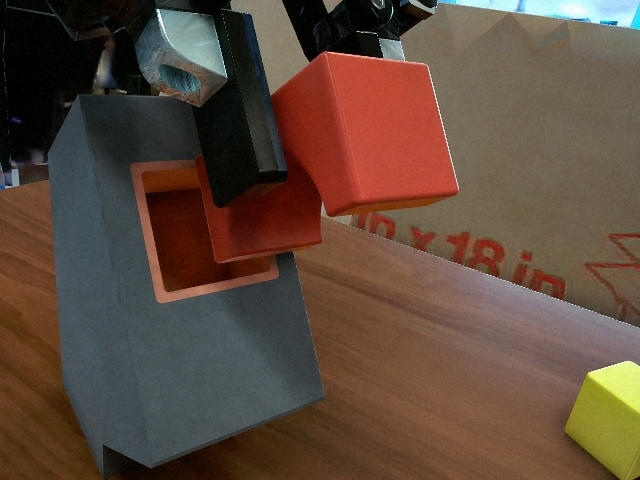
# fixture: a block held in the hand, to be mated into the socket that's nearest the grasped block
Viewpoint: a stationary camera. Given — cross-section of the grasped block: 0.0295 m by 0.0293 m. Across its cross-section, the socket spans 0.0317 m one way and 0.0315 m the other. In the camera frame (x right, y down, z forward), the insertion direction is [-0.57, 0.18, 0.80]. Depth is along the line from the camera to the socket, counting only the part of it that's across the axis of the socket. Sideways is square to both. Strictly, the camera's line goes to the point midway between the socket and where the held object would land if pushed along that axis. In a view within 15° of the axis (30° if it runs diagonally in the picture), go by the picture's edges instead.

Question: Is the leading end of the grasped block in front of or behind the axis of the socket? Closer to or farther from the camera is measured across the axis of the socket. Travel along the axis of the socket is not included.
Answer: behind
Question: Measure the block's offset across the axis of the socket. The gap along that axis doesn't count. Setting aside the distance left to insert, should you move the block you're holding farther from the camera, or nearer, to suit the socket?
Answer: Nearer
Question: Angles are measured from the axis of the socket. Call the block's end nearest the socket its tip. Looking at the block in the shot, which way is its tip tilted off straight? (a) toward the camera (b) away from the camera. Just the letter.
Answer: a
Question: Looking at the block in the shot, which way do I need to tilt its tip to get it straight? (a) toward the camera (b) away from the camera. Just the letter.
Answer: b
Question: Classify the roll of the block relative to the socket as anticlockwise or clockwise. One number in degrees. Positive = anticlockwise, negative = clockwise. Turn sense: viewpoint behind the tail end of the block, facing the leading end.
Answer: -1.1
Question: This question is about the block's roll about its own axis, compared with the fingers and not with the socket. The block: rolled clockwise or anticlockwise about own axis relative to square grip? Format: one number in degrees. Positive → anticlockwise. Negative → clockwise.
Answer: -1.5
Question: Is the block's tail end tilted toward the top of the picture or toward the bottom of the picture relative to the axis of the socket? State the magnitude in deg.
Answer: up, 0.9°
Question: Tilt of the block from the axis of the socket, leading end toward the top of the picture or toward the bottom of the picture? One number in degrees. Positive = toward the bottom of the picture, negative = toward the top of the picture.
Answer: 0.9
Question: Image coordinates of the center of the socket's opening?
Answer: (209, 224)
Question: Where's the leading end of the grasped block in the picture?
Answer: (251, 206)
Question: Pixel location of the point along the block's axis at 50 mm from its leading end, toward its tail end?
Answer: (365, 144)
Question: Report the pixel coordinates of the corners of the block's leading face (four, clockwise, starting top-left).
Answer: (193, 157), (283, 155), (303, 250), (214, 264)
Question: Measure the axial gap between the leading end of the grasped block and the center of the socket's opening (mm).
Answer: 1 mm
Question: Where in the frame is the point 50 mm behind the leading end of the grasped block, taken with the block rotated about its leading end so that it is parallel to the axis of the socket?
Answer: (362, 150)
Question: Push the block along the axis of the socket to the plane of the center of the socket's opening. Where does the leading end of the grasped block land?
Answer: (248, 207)
